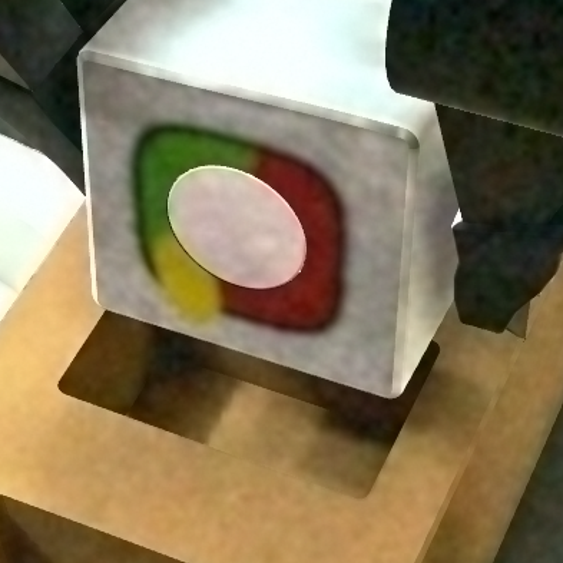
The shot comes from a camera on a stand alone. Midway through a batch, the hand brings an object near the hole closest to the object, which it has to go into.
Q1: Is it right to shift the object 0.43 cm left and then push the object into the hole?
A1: No. Swing the object's top 4 degrees left and 8 degrees to the near side, pivoting on its leading end. Then make that move, and guide it straight in.

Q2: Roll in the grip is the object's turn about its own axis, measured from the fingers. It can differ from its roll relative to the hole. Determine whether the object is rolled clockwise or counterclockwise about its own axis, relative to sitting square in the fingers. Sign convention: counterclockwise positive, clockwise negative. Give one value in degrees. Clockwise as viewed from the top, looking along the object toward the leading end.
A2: +4

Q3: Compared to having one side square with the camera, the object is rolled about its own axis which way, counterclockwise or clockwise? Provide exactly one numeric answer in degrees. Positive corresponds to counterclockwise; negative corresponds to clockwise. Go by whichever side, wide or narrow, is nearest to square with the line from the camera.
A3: -23
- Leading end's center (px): (279, 298)
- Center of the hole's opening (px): (249, 367)
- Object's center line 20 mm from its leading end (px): (280, 159)
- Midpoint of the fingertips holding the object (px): (321, 233)
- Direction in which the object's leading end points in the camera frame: [-0.02, 0.72, 0.69]
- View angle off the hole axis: 37 degrees
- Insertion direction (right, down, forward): [0.04, 0.61, 0.79]
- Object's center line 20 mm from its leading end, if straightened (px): (269, 178)
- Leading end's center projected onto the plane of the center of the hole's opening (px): (284, 358)
